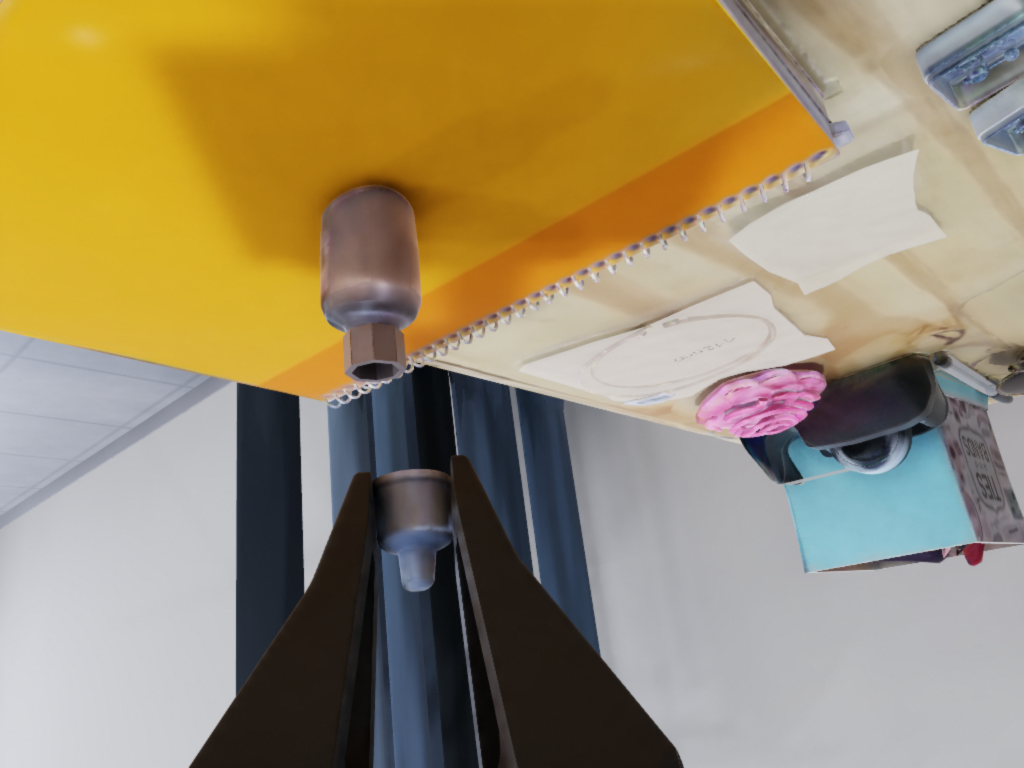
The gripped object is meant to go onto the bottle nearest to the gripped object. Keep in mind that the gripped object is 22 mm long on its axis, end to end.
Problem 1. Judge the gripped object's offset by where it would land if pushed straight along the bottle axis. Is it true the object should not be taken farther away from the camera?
Yes

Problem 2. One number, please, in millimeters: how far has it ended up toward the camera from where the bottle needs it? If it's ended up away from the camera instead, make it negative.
-6 mm

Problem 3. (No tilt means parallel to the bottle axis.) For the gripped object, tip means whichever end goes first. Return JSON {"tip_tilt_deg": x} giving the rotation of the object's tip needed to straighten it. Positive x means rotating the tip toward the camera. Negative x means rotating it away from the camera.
{"tip_tilt_deg": 7}

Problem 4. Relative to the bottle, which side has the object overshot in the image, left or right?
Right
